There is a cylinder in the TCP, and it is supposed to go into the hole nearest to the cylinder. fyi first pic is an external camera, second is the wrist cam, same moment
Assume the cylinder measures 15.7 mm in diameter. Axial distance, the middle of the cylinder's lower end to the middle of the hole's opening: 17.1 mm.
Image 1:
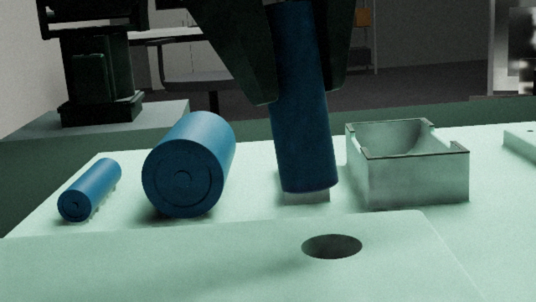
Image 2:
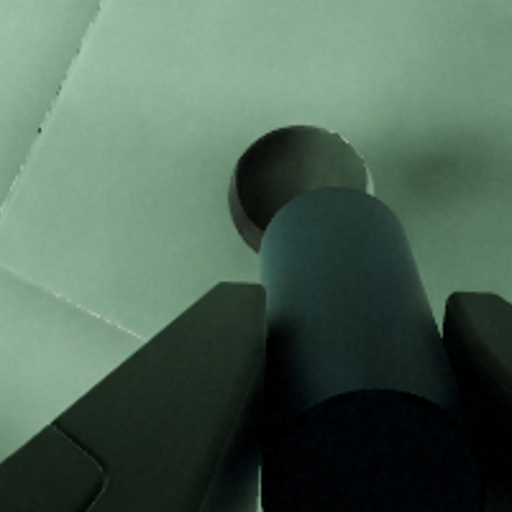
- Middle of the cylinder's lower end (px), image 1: (310, 186)
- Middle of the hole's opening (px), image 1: (331, 245)
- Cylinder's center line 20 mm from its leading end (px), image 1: (298, 114)
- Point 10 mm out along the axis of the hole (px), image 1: (329, 211)
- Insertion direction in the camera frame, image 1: [0.07, 0.97, 0.25]
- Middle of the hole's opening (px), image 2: (301, 197)
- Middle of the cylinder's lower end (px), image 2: (334, 257)
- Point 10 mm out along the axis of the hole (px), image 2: (300, 211)
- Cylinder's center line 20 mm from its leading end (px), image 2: (346, 331)
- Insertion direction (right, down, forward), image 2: [0.03, -0.18, 0.98]
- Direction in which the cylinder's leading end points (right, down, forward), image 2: [-0.01, -0.31, 0.95]
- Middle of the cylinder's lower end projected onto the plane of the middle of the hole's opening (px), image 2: (331, 227)
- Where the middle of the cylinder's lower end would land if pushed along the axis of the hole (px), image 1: (313, 244)
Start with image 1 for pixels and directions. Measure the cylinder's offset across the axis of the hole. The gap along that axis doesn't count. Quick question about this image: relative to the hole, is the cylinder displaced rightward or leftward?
It's displaced leftward.
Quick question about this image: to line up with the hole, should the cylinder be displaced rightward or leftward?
It should be displaced rightward.
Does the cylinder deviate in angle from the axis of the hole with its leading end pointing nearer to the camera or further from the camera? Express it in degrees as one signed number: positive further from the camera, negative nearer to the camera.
-5
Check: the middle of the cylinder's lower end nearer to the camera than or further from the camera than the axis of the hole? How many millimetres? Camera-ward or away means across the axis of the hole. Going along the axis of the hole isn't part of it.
1 mm further
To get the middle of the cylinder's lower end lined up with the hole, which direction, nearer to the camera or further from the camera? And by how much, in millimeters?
1 mm nearer
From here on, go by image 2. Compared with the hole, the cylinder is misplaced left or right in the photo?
Right
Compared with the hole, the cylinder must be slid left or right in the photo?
Left
